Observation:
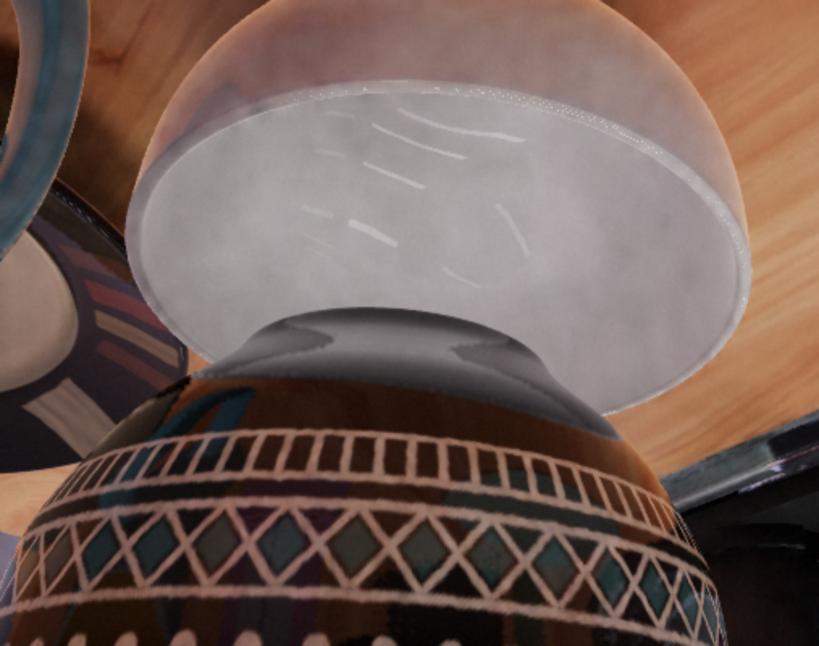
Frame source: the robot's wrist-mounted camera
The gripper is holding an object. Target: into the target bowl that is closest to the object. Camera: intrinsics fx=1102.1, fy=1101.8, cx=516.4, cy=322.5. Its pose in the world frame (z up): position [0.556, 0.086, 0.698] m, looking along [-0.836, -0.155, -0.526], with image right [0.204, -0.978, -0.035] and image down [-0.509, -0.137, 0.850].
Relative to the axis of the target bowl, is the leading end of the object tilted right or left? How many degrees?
left, 0.7 degrees
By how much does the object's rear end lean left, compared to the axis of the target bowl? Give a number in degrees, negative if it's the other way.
-0.7
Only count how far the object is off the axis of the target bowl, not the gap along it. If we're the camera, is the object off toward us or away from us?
toward us
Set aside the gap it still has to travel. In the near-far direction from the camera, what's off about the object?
It's too near the camera.
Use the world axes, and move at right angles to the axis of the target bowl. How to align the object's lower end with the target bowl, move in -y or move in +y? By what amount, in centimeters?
-y, 0.75 cm
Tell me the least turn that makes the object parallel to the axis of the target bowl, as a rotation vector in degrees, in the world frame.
[-1, 6, 0]
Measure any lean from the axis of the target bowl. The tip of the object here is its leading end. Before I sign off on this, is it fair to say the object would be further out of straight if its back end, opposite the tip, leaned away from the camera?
Yes
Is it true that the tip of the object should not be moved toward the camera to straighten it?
Yes
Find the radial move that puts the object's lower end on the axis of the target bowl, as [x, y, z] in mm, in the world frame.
[-8.9, -7.5, 0.0]
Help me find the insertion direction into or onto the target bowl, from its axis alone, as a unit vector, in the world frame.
[0.00, 0.00, -1.00]
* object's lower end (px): [396, 372]
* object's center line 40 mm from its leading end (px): [375, 604]
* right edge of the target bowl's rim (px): [727, 328]
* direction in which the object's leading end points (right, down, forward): [0.04, -0.90, 0.43]
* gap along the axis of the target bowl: 2.19 cm
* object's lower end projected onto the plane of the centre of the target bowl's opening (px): [407, 269]
